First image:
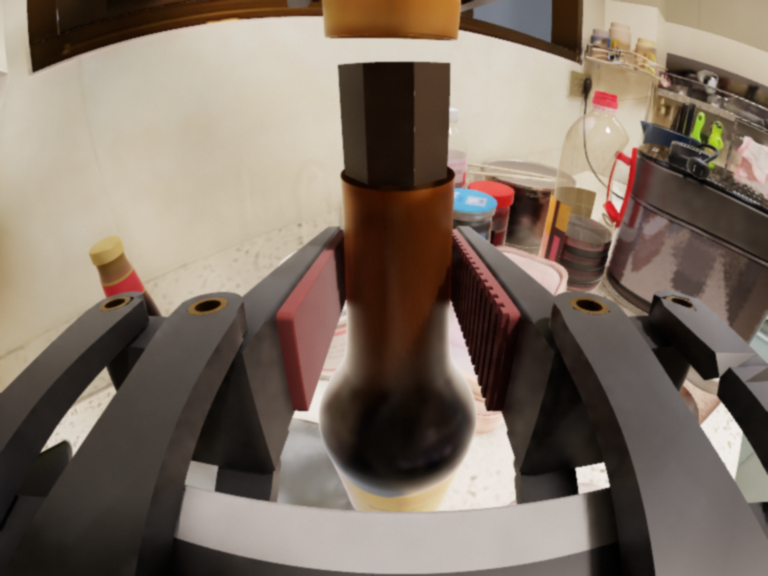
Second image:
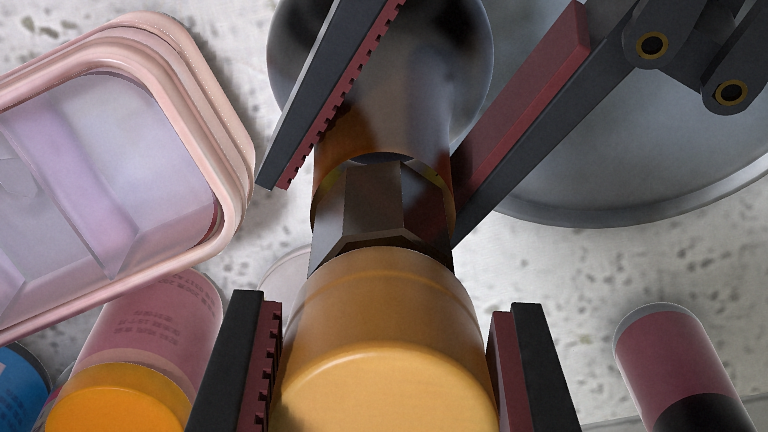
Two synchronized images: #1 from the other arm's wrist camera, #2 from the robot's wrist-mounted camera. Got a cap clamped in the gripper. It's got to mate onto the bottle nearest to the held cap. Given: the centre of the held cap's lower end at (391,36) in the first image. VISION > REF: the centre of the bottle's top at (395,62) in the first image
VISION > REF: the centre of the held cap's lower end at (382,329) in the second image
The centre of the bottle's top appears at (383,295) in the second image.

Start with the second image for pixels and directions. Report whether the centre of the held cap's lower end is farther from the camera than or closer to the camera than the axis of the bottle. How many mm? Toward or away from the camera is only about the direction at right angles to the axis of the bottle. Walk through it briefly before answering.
The second image: leading end at (382,329), bottle at (383,295)
The first image: leading end at (391,36), bottle at (395,62)
Let g be the gap along the axis, d the offset away from the second image's camera, and s the offset to the right in the second image
s ≈ -0.2 mm
In the second image it looks 5.9 mm out along the axis: 0.55 g + 0.84 d = 5.9
In the first image it looks 6.8 mm out along the axis: 1.0 g - 0.02 d + 0.01 s = 6.8
Solving: g = 6.9 mm, d = 2.5 mm
Final answer: Farther, 2.5 mm
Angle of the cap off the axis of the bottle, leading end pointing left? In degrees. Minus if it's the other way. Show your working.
Leading end at (382,329)
20 mm back along its center line: (382,397)
If it were straight, that would be at (383,405)
The difference has a component of 0.4 px left
At about 6.48 px/mm, that's 0.4 / 6.48 = 0.1 mm
Its tail end leans asin(0.1 / 20) = 0° that way
Final answer: 0
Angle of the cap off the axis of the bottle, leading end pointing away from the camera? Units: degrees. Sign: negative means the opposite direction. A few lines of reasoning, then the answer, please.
If it were straight, the cap would be seen about 35° from end-on
It's seen about 31° from end-on
Its tail end leans 35 - 31 = 4° closer to the camera, so its leading end points farther from the camera
Final answer: 4
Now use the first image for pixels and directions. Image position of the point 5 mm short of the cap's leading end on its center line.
(391,18)
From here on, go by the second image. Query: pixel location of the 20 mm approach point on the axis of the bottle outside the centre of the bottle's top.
(384,364)
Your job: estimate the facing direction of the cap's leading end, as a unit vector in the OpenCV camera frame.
[0.00, -0.40, 0.92]
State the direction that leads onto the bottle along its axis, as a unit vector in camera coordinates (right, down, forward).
[-0.01, -0.47, 0.88]
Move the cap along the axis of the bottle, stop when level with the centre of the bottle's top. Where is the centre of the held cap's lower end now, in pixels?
(382,307)
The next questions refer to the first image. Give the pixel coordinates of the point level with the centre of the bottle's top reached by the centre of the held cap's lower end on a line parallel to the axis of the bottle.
(391,62)
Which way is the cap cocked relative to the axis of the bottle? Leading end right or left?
Left
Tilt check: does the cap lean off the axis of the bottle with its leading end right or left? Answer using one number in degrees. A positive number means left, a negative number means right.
2
